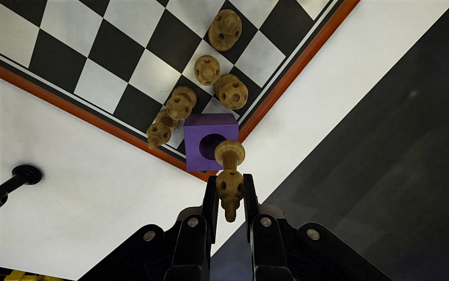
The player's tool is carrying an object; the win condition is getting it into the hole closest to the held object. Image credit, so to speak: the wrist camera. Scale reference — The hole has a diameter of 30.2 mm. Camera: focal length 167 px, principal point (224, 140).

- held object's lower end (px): (229, 152)
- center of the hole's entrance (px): (214, 147)
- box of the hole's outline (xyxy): [199, 133, 228, 160]
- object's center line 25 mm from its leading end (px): (230, 169)
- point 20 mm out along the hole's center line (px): (215, 157)
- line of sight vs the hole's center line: 27°
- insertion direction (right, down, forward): [-0.10, -0.41, 0.90]
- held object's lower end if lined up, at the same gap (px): (215, 157)
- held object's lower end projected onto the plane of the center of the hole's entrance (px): (227, 143)
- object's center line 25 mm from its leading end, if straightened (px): (234, 167)

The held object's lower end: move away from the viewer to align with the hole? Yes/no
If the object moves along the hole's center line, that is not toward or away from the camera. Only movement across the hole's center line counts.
yes

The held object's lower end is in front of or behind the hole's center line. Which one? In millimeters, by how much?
2 mm in front

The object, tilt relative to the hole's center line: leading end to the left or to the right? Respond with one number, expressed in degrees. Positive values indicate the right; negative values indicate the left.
8

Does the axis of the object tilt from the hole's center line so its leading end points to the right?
yes

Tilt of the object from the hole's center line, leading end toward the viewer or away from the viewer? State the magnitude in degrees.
3° toward

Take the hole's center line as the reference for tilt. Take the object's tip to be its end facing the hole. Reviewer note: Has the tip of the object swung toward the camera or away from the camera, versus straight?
The tip has swung 3° toward the camera.
